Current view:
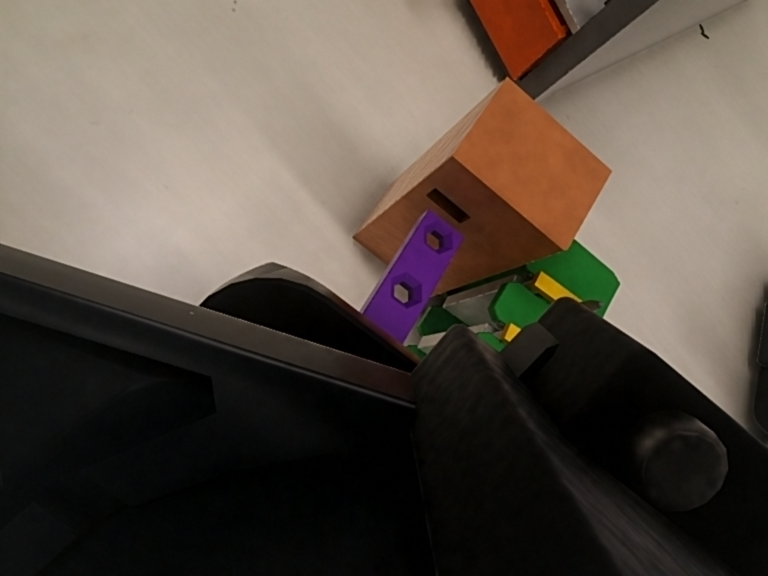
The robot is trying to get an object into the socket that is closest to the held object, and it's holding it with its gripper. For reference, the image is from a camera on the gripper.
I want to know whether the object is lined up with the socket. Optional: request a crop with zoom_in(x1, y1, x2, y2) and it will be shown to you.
zoom_in(340, 160, 540, 360)
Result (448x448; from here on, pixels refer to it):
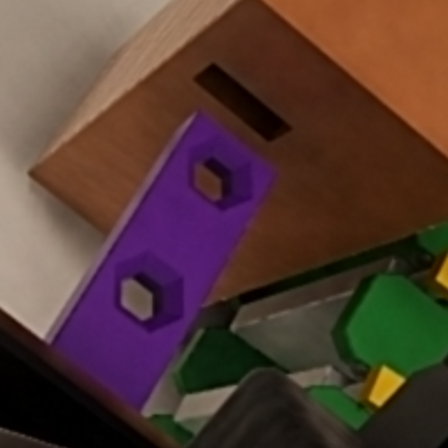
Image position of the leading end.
[227, 149]
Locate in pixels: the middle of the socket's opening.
[242, 103]
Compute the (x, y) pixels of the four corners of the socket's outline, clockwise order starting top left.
[191, 78], [213, 62], [294, 128], [269, 143]
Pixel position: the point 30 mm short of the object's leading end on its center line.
[109, 344]
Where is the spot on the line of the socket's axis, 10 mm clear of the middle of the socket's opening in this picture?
[200, 165]
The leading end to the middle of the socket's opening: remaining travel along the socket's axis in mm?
7.2 mm
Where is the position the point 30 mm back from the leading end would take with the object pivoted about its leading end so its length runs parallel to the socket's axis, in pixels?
[91, 353]
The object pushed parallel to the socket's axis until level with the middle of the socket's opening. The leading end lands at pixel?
[257, 104]
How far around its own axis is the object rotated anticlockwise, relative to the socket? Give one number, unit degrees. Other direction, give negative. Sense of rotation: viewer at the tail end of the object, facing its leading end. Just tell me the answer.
1
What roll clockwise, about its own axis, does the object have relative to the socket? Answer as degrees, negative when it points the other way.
-1
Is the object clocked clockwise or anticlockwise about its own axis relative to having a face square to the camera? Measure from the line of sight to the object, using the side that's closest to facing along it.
clockwise
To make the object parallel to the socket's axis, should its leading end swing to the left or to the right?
right
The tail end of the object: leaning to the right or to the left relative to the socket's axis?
right
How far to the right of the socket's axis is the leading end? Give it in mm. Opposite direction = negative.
1.7
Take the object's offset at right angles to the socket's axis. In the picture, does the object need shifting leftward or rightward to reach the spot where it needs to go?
It needs shifting leftward.
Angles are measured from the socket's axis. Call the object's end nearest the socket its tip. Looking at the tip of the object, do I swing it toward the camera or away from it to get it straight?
Toward
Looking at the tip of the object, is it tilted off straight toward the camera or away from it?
Away
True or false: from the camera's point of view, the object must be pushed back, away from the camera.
True
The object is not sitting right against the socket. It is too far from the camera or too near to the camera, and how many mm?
Too near to the camera, by 1.9 mm.
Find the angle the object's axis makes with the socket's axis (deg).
10 deg
